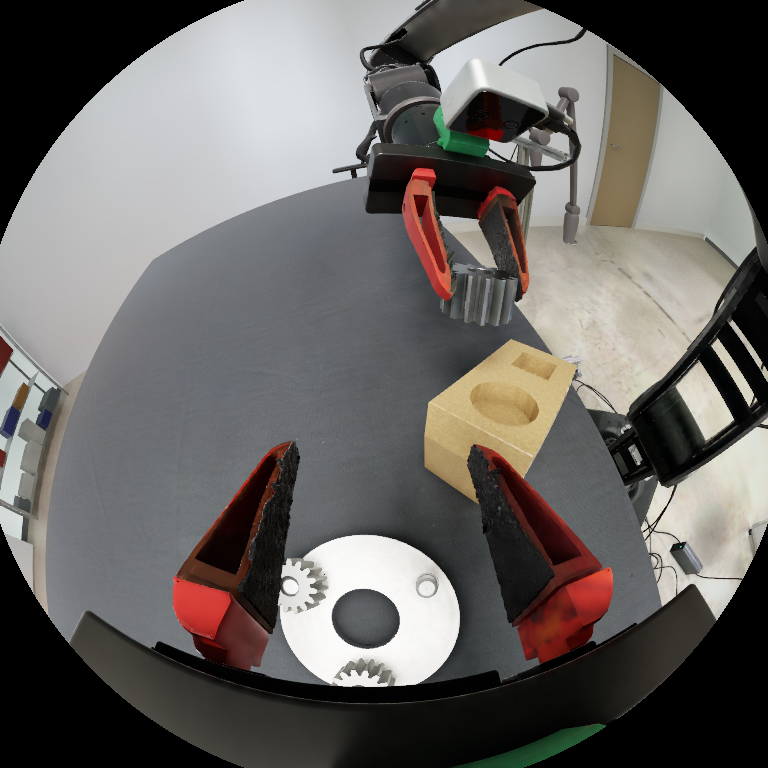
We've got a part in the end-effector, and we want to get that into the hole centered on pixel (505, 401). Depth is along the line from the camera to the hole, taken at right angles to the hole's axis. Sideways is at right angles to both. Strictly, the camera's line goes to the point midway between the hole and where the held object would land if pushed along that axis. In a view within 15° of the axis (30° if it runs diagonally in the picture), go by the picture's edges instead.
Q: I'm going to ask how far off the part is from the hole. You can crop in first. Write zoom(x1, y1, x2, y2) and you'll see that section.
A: zoom(340, 230, 570, 460)
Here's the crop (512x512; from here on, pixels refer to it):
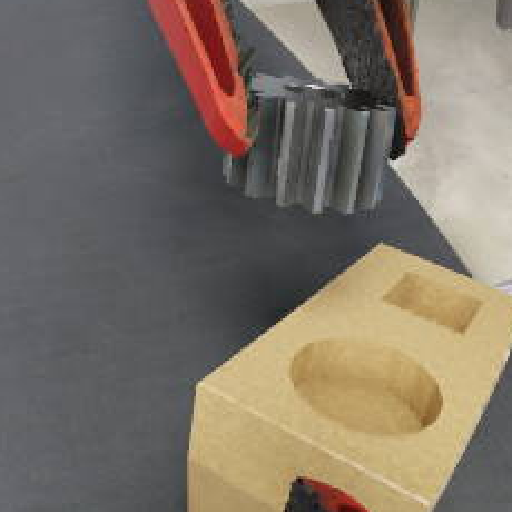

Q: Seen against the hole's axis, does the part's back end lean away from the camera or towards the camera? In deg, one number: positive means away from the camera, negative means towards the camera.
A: -1

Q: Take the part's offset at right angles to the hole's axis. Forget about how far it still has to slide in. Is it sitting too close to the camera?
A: No

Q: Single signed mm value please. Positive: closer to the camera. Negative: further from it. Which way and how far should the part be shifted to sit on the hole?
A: 17
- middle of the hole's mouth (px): [367, 382]
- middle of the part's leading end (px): [302, 183]
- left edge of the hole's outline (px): [290, 363]
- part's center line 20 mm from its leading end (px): [311, 109]
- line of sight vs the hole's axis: 56°
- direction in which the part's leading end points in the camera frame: [0.01, 0.82, 0.57]
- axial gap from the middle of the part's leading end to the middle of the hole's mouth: 4.5 cm
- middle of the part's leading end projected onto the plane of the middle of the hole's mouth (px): [279, 327]
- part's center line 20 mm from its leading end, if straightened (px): [311, 109]
